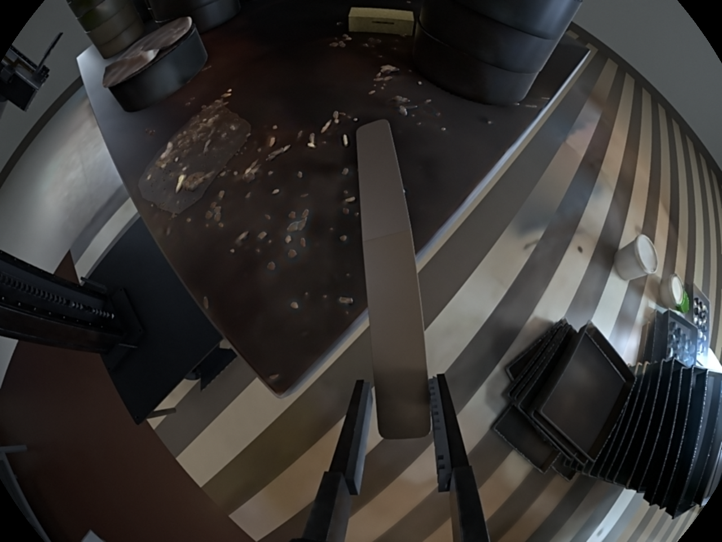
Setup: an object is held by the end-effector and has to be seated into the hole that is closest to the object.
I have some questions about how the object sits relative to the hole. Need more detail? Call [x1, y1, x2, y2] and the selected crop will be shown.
[150, 0, 490, 340]
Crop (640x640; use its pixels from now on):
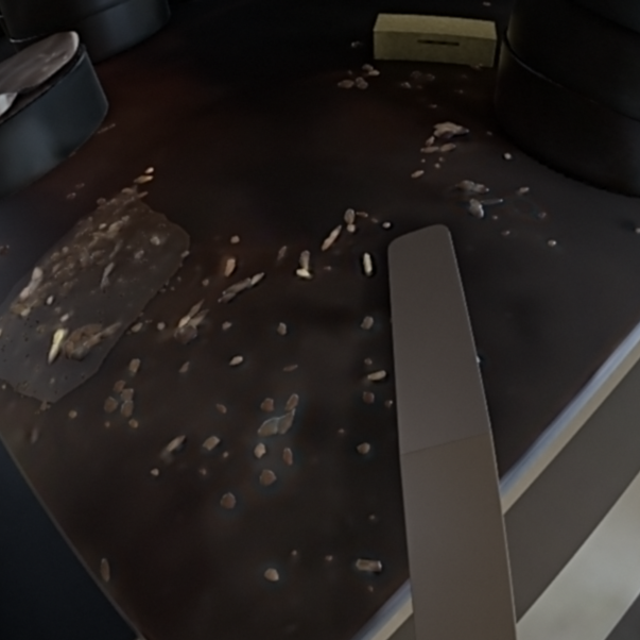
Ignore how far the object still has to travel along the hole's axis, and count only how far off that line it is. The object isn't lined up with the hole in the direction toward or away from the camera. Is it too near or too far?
Too near
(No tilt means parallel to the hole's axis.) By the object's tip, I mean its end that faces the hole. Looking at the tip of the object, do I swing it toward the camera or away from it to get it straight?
Toward
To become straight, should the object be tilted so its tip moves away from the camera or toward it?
It should be tilted so its tip moves toward the camera.
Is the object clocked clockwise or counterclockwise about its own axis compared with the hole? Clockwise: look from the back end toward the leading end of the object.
Counterclockwise
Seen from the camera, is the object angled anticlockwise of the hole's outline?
Yes
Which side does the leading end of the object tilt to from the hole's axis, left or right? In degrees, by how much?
7.4 deg left
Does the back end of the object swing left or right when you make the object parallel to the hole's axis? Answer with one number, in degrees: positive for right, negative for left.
-7.4
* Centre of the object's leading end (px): (416, 231)
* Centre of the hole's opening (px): (438, 42)
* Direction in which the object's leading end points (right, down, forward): [-0.05, -0.90, 0.44]
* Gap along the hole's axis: 226 mm
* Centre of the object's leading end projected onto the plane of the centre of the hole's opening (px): (434, 39)
